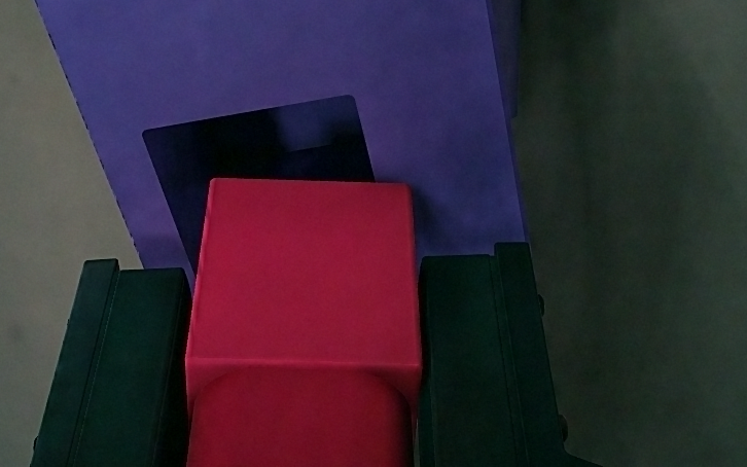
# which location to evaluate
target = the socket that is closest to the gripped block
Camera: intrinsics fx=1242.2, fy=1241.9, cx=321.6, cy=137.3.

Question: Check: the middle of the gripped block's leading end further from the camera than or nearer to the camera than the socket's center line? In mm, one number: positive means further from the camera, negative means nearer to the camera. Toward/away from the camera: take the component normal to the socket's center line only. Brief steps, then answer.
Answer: Leading end at (308, 257), socket at (272, 198)
Gap along the axis ≈ 0.5 mm
Pushed straight in, it lands at (308, 255)
Its miss has a component of 55.1 px further from the camera
Scale that way ≈ 4.81 px/mm
Offset = 55.1 / 4.81 = 11.5 mm
=> 11.5
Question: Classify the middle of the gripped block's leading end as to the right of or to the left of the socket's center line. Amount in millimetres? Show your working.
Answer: Leading end at (308, 257), socket at (272, 198)
Gap along the axis ≈ 0.5 mm
Pushed straight in, it lands at (308, 255)
Its miss has a component of 39.6 px to the right
Scale that way ≈ 6.27 px/mm
Offset = 39.6 / 6.27 = 6.3 mm
=> 6.3 mm right
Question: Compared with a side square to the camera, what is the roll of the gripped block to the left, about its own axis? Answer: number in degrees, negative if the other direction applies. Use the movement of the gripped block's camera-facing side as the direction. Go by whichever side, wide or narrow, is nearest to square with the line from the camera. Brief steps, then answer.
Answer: Across its leading end, its midline runs from (212, 254) to (404, 260)
Square to the camera, that would run from (212, 254) to (404, 261)
So it's rolled about 0°
=> 0
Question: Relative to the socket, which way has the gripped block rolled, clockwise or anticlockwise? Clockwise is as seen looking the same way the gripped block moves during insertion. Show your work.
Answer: Across its leading end, its midline runs from (212, 254) to (404, 260)
Matched to the socket, that would run from (215, 272) to (403, 242)
So it's rolled about 14° clockwise
=> Clockwise
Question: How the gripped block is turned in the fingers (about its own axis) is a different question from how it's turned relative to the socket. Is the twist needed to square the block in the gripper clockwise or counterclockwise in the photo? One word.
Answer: counterclockwise
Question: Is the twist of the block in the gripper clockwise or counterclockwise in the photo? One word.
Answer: clockwise
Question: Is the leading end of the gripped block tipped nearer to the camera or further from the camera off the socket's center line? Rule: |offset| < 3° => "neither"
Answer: neither
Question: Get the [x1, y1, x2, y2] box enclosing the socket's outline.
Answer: [140, 93, 395, 291]
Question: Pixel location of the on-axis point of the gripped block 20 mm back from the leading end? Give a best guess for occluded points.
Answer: (305, 346)
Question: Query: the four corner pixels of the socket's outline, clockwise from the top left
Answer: (140, 130), (353, 93), (395, 261), (200, 291)
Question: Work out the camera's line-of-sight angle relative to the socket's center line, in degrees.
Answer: 39
